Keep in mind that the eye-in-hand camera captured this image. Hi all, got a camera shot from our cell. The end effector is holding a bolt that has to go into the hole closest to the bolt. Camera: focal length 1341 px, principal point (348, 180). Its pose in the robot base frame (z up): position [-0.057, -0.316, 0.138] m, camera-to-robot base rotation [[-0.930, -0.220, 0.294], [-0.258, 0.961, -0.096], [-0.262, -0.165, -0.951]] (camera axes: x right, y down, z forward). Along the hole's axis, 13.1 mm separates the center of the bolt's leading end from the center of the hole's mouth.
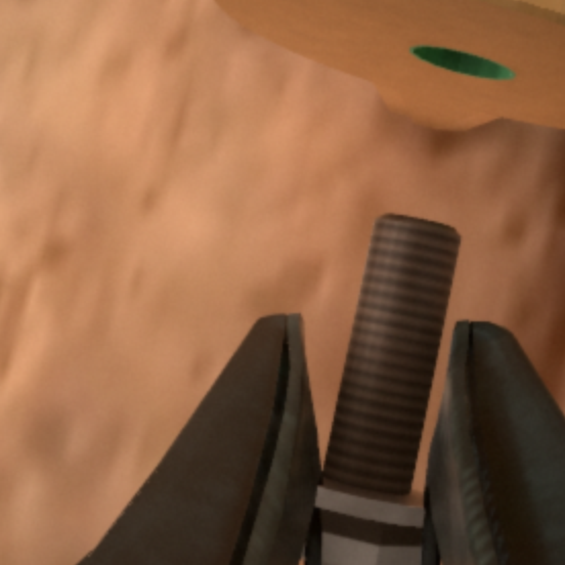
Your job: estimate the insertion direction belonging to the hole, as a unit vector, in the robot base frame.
[0.00, -1.00, 0.00]
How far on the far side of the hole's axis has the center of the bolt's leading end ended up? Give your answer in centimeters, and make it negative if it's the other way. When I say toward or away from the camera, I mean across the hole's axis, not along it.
-0.2
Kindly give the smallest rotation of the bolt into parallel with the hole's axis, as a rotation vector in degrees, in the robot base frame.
[1, 0, -3]
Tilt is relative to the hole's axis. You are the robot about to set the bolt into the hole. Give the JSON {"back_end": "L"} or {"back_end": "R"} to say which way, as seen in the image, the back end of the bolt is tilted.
{"back_end": "R"}
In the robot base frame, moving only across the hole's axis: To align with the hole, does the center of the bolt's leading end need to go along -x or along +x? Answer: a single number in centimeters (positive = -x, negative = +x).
0.0
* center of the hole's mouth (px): (462, 63)
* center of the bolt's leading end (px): (419, 220)
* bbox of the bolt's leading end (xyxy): [375, 211, 463, 230]
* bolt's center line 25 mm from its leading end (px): (352, 547)
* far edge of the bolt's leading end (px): (418, 224)
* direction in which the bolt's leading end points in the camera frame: [0.20, -0.97, 0.10]
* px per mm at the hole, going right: 12.7
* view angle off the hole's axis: 78 degrees
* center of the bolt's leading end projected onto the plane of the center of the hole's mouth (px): (461, 57)
